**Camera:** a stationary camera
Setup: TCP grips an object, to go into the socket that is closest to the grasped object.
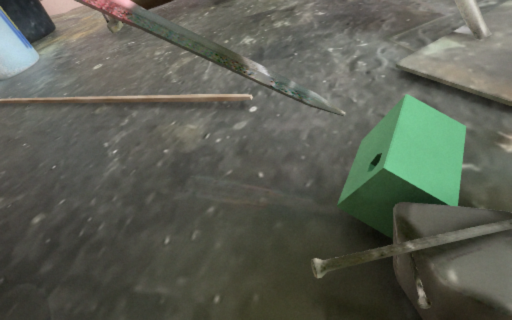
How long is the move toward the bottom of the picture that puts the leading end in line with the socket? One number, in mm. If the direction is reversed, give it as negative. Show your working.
Leading end at (344, 114), socket at (374, 162)
Gap along the axis ≈ 16.2 mm
Pushed straight in, it lands at (387, 138)
Its miss has a component of 27.2 px toward the top of the picture
Scale that way ≈ 3.09 px/mm
Offset = 27.2 / 3.09 = 8.8 mm
Final answer: +8.8

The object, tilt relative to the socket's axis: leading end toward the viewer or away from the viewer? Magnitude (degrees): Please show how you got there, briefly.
If it were straight, the object would be seen about 83° from end-on
It's seen about 79° from end-on
Its rear end leans 83 - 79 = 4° toward the viewer, so its leading end points away from the viewer
Final answer: Away, 4 deg

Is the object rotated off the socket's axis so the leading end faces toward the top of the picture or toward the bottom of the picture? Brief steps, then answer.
Leading end at (344, 114)
50 mm back along its center line: (211, 52)
If it were straight, that would be at (218, 43)
The difference has a component of 11.1 px toward the bottom of the picture
At about 3.01 px/mm, that's 11.1 / 3.01 = 3.7 mm
Its rear end leans asin(3.7 / 50) = 4° that way, so its leading end points toward the top of the picture
Final answer: Up
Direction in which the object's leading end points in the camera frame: [0.91, 0.43, -0.01]
